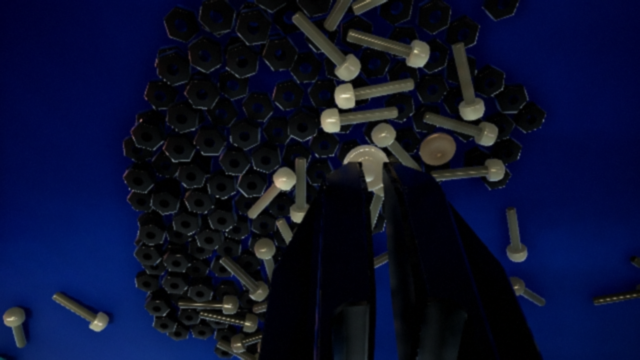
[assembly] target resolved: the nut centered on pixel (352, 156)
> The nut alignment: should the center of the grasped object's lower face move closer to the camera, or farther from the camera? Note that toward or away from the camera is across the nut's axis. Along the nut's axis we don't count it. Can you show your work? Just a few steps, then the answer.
Leading end at [366, 167], nut at [352, 156]
Gap along the axis ≈ 15.1 mm
Pushed straight on, it lands at [359, 140]
Its miss has a component of 14.3 px closer to the camera
Scale that way ≈ 3.13 px/mm
Offset = 14.3 / 3.13 = 4.6 mm
Final answer: farther
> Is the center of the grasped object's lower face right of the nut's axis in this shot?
yes
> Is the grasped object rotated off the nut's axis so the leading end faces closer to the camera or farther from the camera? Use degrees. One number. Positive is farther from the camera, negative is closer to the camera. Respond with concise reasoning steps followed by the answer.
If it were straight, the grasped object would be seen about 31° from end-on
It's seen about 19° from end-on
Its back end leans 31 - 19 = 12° closer to the camera, so its leading end points farther from the camera
Final answer: 12
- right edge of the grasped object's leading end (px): [388, 162]
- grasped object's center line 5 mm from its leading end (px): [367, 173]
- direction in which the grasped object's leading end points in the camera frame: [0.02, -0.34, 0.94]
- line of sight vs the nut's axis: 30°
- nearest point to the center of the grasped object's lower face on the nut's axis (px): [358, 184]
